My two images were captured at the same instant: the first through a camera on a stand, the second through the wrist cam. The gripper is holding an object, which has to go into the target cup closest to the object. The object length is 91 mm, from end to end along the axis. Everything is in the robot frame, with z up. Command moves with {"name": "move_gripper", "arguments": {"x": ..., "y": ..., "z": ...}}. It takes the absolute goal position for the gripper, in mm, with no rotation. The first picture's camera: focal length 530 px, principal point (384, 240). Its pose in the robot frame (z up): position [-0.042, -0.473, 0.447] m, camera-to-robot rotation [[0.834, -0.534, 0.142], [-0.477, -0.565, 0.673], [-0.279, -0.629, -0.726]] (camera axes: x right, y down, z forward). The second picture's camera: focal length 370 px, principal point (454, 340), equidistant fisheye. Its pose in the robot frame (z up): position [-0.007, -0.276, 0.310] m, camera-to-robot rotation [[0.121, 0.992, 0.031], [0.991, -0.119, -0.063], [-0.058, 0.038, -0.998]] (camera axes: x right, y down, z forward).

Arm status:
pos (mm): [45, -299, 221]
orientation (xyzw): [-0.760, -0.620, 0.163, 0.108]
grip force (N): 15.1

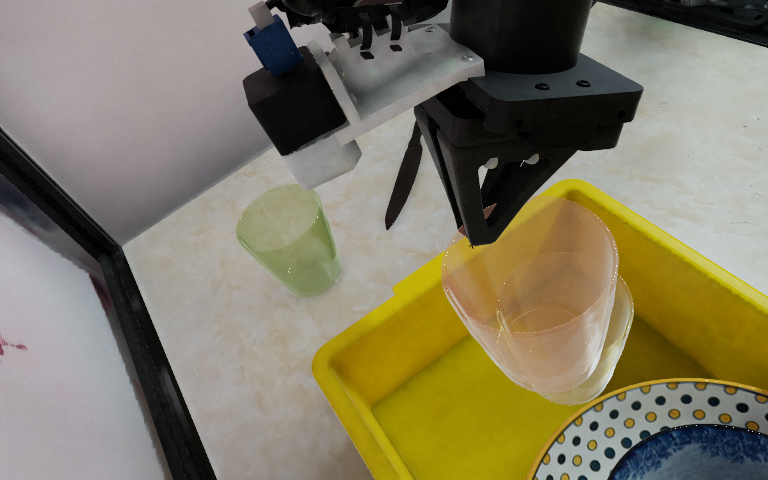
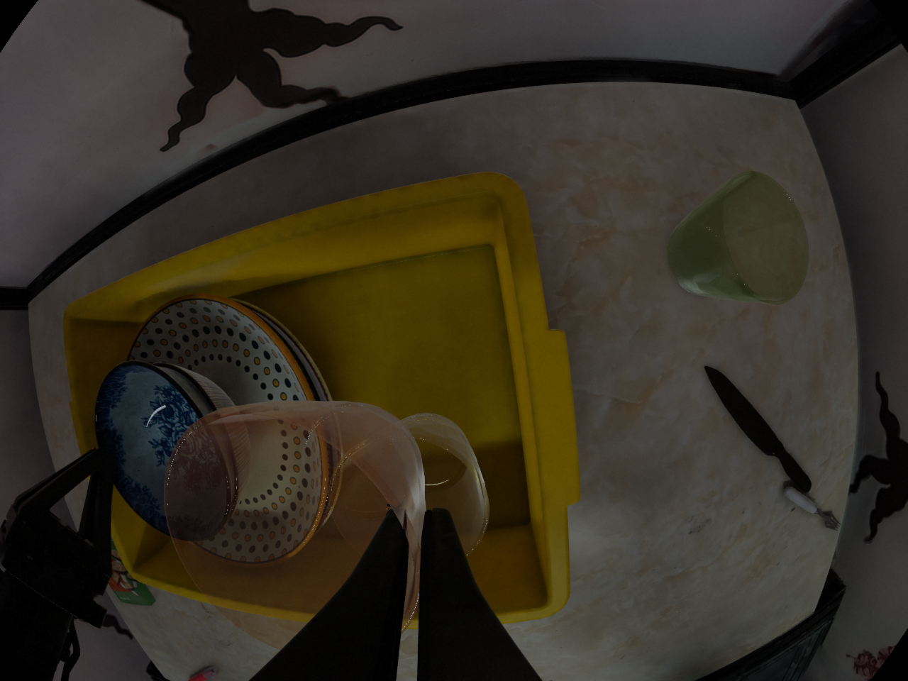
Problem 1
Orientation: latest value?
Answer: [-0.760, -0.620, 0.163, 0.108]
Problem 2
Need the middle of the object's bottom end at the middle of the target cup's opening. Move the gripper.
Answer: {"name": "move_gripper", "arguments": {"x": 73, "y": -281, "z": 219}}
